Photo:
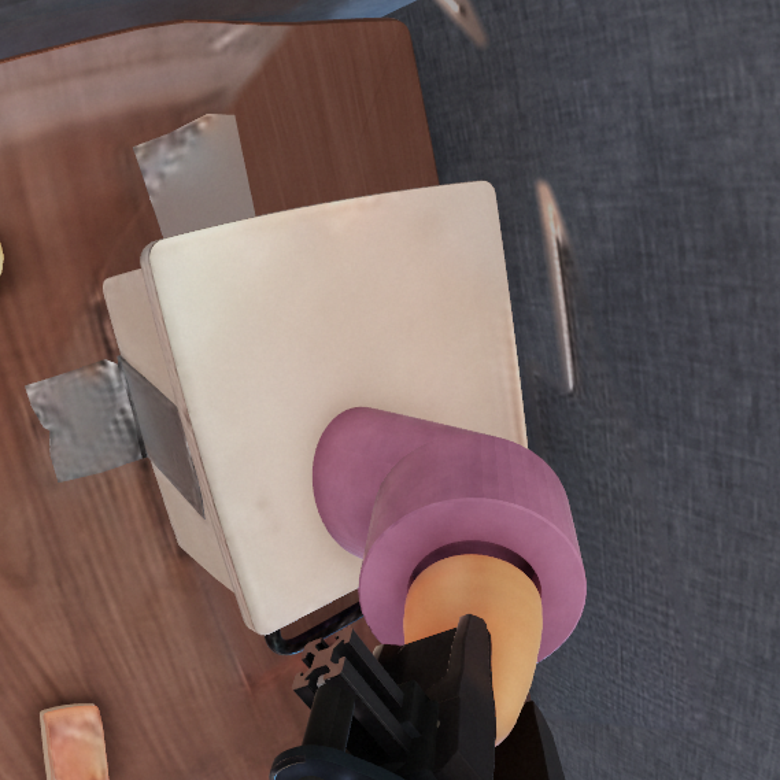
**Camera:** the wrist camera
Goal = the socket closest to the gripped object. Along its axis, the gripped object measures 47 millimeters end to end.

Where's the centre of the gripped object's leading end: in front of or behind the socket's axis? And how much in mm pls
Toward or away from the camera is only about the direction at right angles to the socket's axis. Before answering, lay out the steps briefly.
Leading end at (471, 609), socket at (472, 598)
Gap along the axis ≈ 7.8 mm
Pushed straight in, it lands at (471, 591)
Its miss has a component of 6.7 px toward the viewer
Scale that way ≈ 2.91 px/mm
Offset = 6.7 / 2.91 = 2.3 mm
Final answer: In front, 2.3 mm
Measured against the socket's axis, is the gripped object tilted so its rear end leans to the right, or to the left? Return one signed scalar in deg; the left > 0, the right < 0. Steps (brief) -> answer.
Leading end at (471, 609)
10 mm back along its center line: (471, 634)
If it were straight, that would be at (472, 634)
The difference has a component of 0.4 px to the left
At about 3.97 px/mm, that's 0.4 / 3.97 = 0.1 mm
Its rear end leans asin(0.1 / 10) = 1° that way, so its leading end points to the right
Final answer: 1
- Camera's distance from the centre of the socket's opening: 19.8 cm
